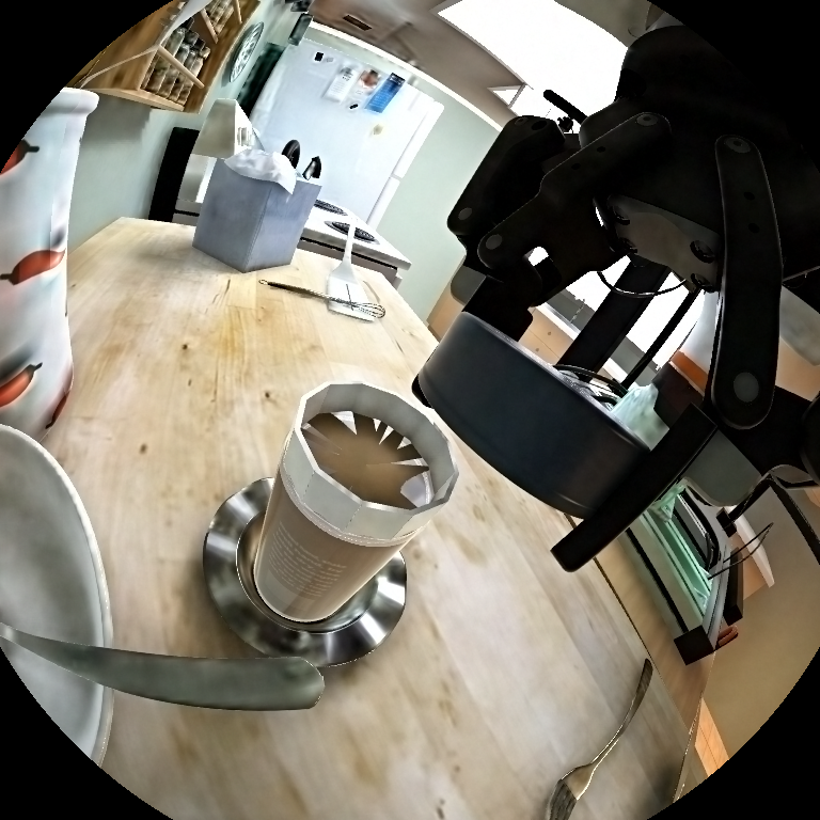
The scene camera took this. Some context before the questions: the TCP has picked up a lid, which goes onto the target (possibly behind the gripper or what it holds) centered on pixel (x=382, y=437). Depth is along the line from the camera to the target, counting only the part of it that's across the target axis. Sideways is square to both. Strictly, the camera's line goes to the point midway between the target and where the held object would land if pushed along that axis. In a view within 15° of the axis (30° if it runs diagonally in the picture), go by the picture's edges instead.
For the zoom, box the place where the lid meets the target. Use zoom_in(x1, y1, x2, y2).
zoom_in(230, 210, 690, 670)
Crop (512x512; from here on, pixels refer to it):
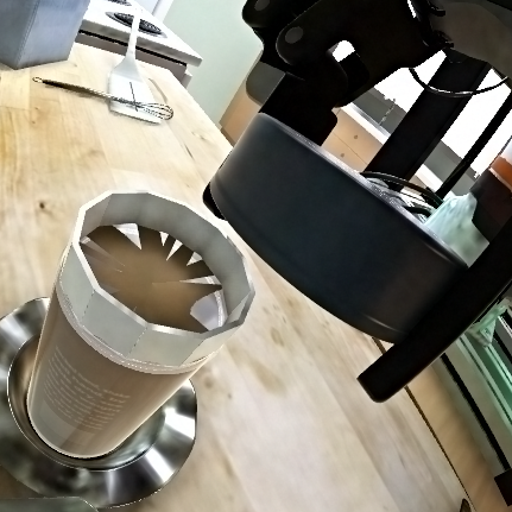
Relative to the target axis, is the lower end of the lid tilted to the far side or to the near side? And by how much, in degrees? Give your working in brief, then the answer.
Lower end at (321, 249)
10 mm back along its center line: (351, 209)
If it were straight, that would be at (352, 213)
The difference has a component of 3.1 px to the far side
At about 1.73 px/mm, that's 3.1 / 1.73 = 1.8 mm
Its tail end leans asin(1.8 / 10) = 10° that way, so its lower end points to the near side
Final answer: near side, 10°
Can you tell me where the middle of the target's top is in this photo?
(170, 252)
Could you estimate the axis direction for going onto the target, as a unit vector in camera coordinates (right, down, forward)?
[-0.46, 0.72, 0.53]
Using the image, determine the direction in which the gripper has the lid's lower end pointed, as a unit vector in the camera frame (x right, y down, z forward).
[-0.49, 0.79, 0.36]
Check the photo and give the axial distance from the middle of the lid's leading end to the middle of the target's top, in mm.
22.0 mm
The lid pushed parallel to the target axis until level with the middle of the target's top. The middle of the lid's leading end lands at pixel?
(261, 314)
